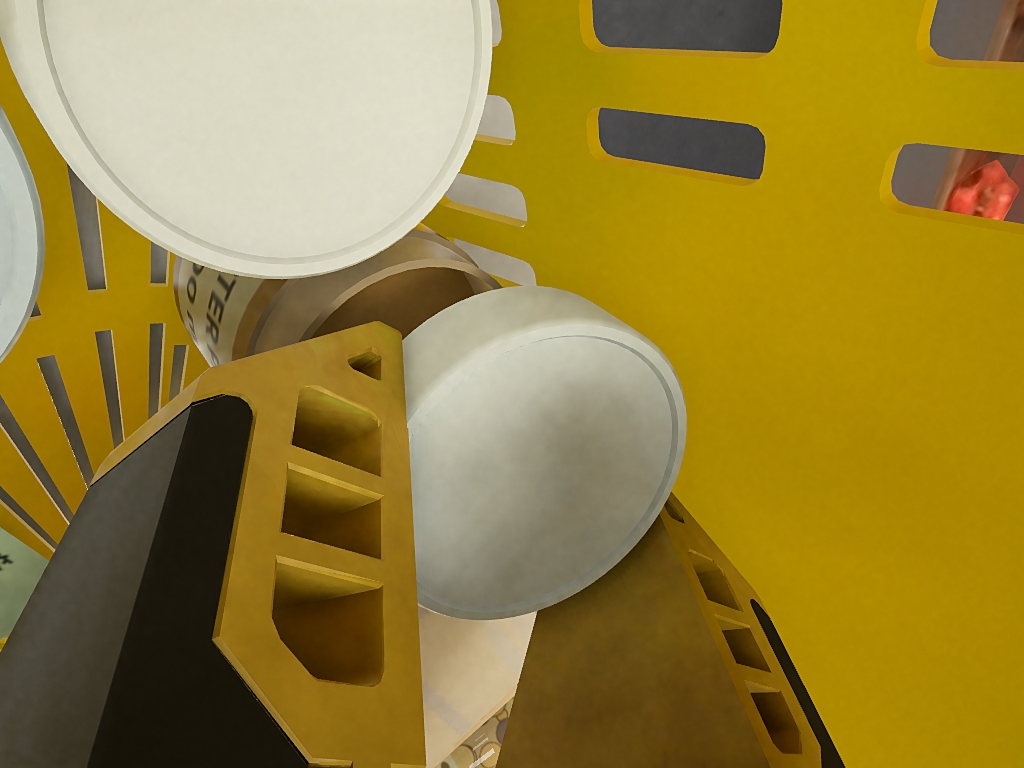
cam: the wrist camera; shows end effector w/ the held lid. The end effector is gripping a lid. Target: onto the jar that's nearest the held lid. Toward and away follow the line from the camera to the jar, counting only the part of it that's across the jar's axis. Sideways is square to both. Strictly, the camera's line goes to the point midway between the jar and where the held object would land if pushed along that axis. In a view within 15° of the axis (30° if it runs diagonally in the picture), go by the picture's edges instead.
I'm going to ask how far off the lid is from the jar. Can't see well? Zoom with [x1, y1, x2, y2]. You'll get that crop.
[90, 40, 640, 590]
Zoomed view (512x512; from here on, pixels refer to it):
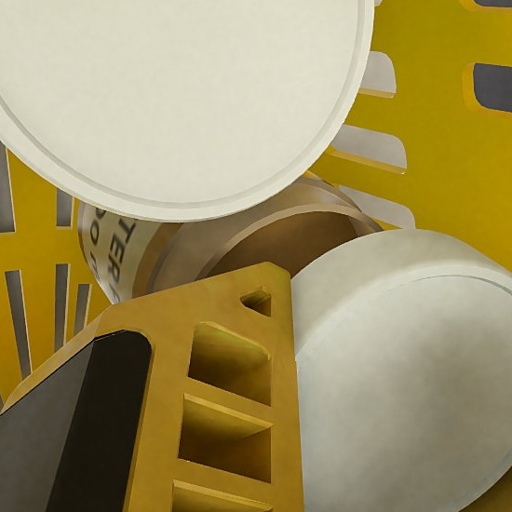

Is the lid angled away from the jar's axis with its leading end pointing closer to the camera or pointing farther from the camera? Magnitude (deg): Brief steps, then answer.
Leading end at (386, 369)
10 mm back along its center line: (410, 398)
If it were straight, that would be at (420, 399)
The difference has a component of 7.0 px closer to the camera
At about 3.28 px/mm, that's 7.0 / 3.28 = 2.1 mm
Its tail end leans asin(2.1 / 10) = 12° that way, so its leading end points farther from the camera
Answer: 12° farther

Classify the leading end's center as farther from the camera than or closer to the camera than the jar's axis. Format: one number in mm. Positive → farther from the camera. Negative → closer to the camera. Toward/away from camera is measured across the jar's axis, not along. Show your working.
Leading end at (386, 369), jar at (299, 326)
Gap along the axis ≈ 14.7 mm
Pushed straight on, it lands at (343, 331)
Its miss has a component of 34.6 px farther from the camera
Scale that way ≈ 3.65 px/mm
Offset = 34.6 / 3.65 = 9.5 mm
Answer: +9.5

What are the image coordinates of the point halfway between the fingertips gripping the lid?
(386, 341)

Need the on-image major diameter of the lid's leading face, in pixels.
298

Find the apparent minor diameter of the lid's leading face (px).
230

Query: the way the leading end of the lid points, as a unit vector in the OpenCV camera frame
[-0.42, -0.43, 0.80]

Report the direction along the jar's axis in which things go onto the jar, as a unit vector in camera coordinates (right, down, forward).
[-0.60, -0.47, 0.65]

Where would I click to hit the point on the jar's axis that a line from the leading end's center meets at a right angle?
(342, 367)
